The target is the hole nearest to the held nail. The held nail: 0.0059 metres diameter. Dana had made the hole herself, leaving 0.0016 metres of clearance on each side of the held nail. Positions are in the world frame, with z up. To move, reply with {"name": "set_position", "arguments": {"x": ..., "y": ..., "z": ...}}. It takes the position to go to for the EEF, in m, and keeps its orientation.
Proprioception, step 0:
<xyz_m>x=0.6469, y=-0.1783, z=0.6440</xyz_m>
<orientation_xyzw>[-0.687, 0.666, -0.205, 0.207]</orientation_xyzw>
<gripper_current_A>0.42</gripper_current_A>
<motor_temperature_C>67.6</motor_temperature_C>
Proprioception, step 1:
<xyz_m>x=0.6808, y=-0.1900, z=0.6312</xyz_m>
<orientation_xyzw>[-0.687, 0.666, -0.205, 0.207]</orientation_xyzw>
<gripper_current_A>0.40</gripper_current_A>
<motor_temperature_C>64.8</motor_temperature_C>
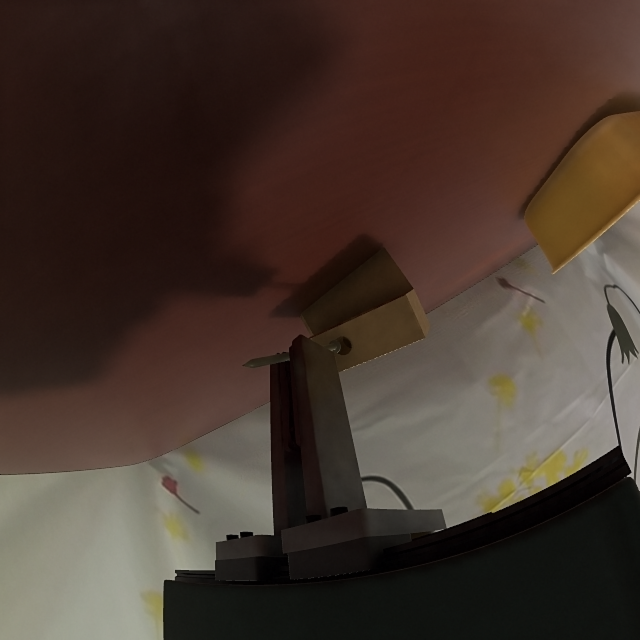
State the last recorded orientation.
[-0.687, 0.666, -0.205, 0.207]

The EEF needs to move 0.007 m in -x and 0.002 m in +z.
{"name": "set_position", "arguments": {"x": 0.6738, "y": -0.1900, "z": 0.6332}}
